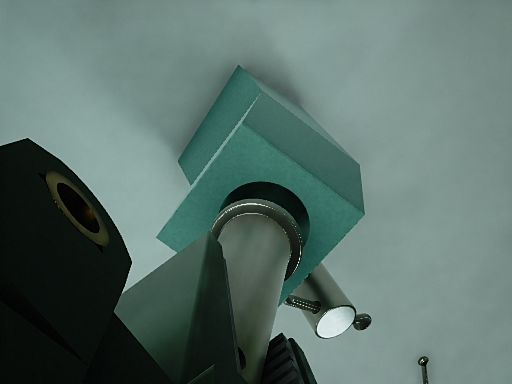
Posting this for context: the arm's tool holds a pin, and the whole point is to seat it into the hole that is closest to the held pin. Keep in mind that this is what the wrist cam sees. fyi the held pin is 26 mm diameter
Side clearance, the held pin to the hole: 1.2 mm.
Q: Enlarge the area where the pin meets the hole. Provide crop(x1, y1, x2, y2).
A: crop(190, 120, 420, 350)
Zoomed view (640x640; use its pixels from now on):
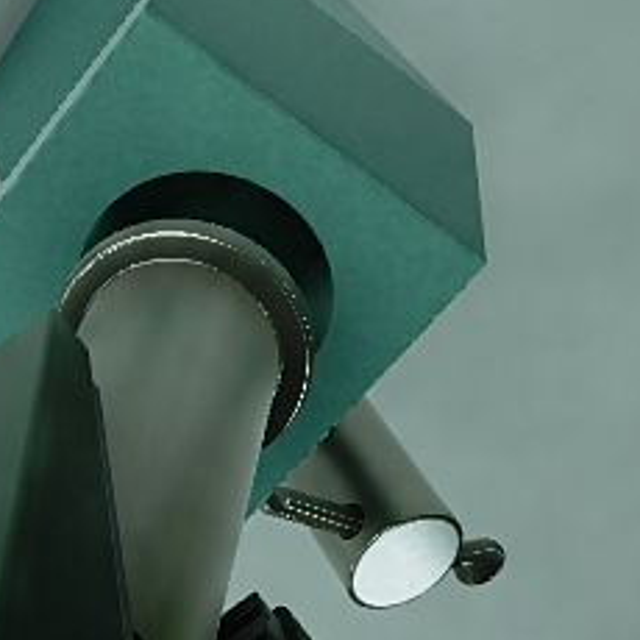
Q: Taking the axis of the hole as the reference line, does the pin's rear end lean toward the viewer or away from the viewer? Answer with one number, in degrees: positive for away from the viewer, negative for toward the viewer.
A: -1
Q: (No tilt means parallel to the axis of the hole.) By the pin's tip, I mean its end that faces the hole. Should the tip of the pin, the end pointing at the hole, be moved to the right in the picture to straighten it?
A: No
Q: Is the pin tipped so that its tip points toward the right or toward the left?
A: Its tip points toward the right.
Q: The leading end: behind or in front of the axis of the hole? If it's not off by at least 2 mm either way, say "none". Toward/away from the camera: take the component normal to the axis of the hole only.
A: In front
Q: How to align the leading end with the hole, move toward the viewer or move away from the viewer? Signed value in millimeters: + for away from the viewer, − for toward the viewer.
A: 3
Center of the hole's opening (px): (204,291)
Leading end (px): (184,339)
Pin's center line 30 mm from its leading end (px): (125,497)
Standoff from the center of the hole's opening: 17 mm
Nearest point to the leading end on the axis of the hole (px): (183,362)
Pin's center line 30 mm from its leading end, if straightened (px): (134,506)
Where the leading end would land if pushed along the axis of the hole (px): (205,270)
